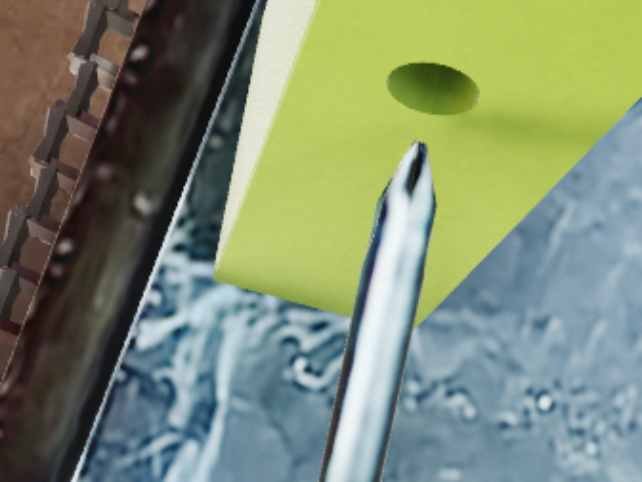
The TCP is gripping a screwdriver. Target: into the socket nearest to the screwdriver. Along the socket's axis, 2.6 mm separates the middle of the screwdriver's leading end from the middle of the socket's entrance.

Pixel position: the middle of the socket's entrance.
(433, 89)
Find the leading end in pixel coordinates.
(419, 143)
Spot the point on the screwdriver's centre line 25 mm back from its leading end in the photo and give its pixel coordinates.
(360, 429)
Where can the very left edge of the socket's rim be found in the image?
(386, 80)
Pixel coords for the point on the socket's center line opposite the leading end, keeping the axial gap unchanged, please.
(426, 120)
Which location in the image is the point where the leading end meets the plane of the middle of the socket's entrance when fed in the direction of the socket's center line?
(425, 114)
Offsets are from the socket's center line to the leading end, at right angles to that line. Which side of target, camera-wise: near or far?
Far.
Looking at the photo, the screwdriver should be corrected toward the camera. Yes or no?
Yes
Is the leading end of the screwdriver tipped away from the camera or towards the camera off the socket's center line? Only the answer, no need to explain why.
towards
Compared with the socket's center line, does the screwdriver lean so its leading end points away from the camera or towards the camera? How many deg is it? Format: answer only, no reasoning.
towards, 7°
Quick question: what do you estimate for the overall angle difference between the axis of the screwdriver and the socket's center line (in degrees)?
7°
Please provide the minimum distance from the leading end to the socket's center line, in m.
0.004 m
